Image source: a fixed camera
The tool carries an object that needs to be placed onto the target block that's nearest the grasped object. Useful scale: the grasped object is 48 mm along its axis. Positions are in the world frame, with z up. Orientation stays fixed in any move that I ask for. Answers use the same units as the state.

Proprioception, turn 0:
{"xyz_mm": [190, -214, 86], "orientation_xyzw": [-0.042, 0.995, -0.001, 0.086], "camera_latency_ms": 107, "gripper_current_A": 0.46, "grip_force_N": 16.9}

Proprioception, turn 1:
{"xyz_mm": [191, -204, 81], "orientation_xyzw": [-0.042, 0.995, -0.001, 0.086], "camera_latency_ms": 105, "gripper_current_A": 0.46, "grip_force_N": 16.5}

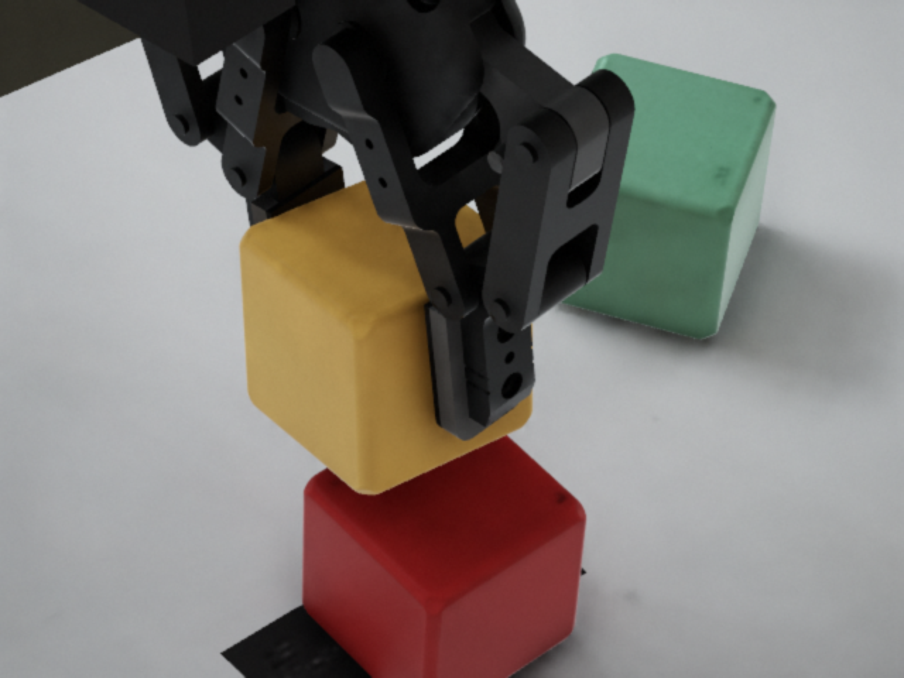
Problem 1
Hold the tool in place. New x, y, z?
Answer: [191, -204, 81]
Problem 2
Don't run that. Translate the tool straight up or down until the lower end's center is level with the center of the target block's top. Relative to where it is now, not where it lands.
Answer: [0, 0, -17]
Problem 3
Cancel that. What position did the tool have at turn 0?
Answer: [190, -214, 86]
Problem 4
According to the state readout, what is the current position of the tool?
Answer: [191, -204, 81]
